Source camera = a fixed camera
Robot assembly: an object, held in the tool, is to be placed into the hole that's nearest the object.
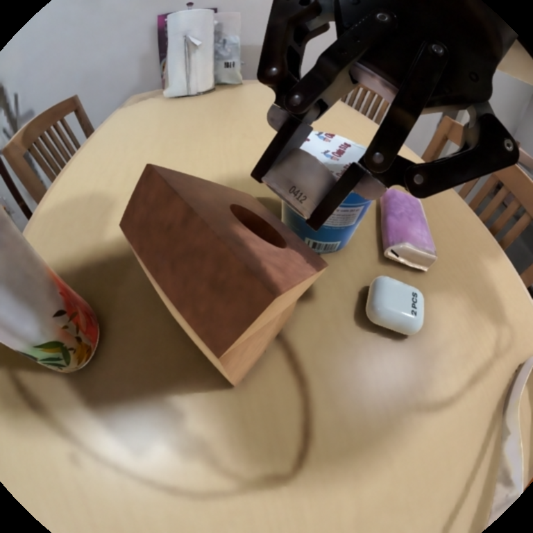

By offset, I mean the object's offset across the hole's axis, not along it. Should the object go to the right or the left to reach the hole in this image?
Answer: The left
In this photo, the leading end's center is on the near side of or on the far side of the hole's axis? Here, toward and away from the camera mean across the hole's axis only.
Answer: far side
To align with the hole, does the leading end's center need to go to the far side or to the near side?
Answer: near side
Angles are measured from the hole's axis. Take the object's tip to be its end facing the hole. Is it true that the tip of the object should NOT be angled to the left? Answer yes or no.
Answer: yes
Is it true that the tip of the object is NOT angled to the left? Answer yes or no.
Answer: no
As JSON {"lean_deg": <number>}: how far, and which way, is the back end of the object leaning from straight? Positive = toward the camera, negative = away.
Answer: {"lean_deg": -9}
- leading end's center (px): [285, 200]
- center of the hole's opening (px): [259, 225]
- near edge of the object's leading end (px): [287, 199]
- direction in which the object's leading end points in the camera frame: [-0.65, 0.73, 0.20]
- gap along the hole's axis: 15.8 mm
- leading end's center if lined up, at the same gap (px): [279, 198]
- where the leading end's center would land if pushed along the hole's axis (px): [266, 224]
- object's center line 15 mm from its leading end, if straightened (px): [304, 177]
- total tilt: 9 degrees
